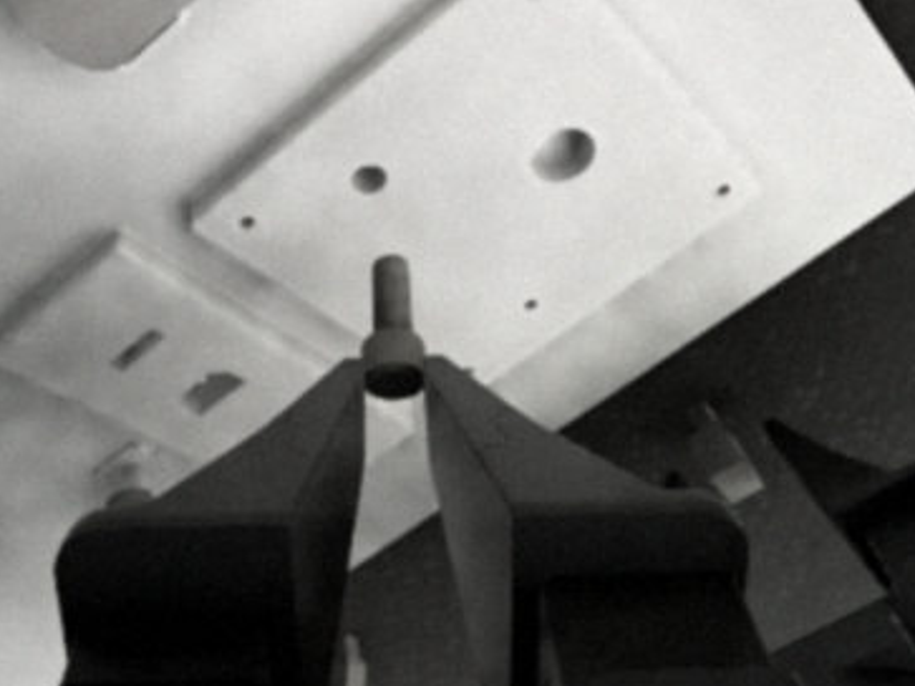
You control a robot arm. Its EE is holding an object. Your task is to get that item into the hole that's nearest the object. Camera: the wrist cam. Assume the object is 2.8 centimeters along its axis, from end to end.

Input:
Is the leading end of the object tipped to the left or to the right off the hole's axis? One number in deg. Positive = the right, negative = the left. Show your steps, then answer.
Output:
Leading end at [390, 266]
20 mm back along its center line: [393, 345]
If it were straight, that would be at [408, 339]
The difference has a component of 16.5 px to the left
At about 5.03 px/mm, that's 16.5 / 5.03 = 3.3 mm
Its rear end leans asin(3.3 / 20) = 9° that way, so its leading end points to the right
=> 9

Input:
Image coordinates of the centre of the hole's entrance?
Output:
[368, 180]

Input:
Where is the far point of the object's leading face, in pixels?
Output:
[393, 279]

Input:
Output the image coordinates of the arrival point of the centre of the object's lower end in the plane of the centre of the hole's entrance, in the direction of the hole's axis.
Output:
[367, 175]

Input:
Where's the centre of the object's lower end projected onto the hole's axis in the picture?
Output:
[391, 272]
